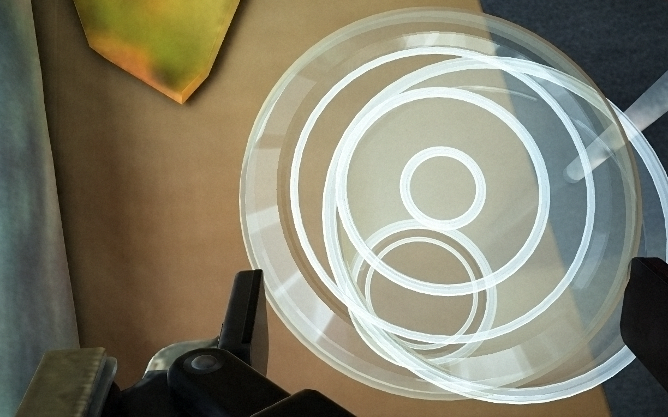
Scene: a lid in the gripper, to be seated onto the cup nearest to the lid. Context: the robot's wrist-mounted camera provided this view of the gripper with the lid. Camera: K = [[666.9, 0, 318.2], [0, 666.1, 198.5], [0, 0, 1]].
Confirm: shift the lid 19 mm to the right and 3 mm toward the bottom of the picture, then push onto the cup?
Not yet. Tilt the lid's back end 4° toward the top of the picture, pivoting on its leading end. Then make that move, and slide it straight on.
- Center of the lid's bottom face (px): (436, 195)
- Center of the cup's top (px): (503, 215)
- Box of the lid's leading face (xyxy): [239, 17, 631, 399]
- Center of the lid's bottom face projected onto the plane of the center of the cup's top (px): (430, 204)
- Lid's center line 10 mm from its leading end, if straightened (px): (445, 182)
